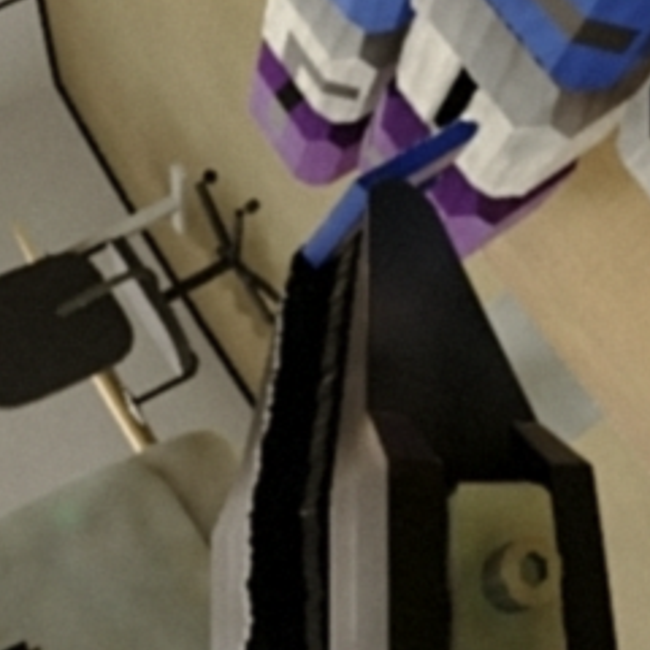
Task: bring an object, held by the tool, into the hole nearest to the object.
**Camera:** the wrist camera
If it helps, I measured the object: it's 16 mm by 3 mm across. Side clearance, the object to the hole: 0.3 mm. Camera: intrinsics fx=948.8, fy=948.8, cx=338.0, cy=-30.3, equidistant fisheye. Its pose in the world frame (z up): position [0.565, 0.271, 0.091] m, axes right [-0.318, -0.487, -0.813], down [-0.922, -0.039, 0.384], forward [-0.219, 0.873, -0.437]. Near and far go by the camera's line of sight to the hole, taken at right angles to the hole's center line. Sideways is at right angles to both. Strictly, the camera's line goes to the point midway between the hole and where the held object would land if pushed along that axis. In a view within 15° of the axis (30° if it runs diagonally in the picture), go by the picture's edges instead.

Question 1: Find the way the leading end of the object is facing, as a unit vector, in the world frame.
[-0.16, 0.29, -0.94]

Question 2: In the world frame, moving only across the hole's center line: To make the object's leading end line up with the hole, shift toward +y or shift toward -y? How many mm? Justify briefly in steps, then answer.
Move toward the bottom of the picture ≈ -5.7 mm, along [-0.89, -0.46, 0.00]
Move further from the camera ≈ 5.3 mm, along [-0.46, 0.89, 0.00]
y: -5.7 × -0.46 + 5.3 × 0.89 = 7.3 mm
Answer: 7.3 mm +y

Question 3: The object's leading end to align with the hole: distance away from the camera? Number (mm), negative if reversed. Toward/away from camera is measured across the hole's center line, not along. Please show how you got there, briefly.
Leading end at (452, 155), hole at (451, 105)
Gap along the axis ≈ 6.5 mm
Pushed straight in, it lands at (489, 131)
Its miss has a component of 18.9 px nearer to the camera
Scale that way ≈ 3.59 px/mm
Offset = 18.9 / 3.59 = 5.3 mm
Answer: +5.3

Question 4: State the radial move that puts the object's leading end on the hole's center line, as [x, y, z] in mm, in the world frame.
[2.6, 7.3, 0.0]

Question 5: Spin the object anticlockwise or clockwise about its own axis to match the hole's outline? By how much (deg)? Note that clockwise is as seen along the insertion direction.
2° clockwise

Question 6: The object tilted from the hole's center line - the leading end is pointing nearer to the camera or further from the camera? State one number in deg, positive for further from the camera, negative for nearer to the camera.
+19

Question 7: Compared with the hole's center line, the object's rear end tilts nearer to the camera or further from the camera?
Nearer

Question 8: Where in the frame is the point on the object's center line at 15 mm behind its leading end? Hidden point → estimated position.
(376, 201)

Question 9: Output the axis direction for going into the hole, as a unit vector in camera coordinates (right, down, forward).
[0.81, -0.38, 0.44]
